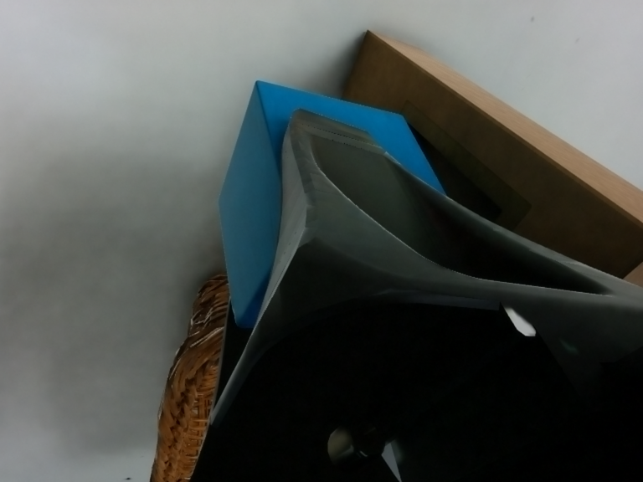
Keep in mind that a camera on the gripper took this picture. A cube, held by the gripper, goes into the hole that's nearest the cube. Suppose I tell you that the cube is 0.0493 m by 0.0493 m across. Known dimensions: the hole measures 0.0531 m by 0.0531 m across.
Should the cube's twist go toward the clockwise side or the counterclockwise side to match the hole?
counterclockwise

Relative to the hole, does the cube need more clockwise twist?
No.

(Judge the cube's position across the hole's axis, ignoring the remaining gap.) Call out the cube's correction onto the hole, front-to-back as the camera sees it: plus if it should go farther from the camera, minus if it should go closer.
+4.8 mm
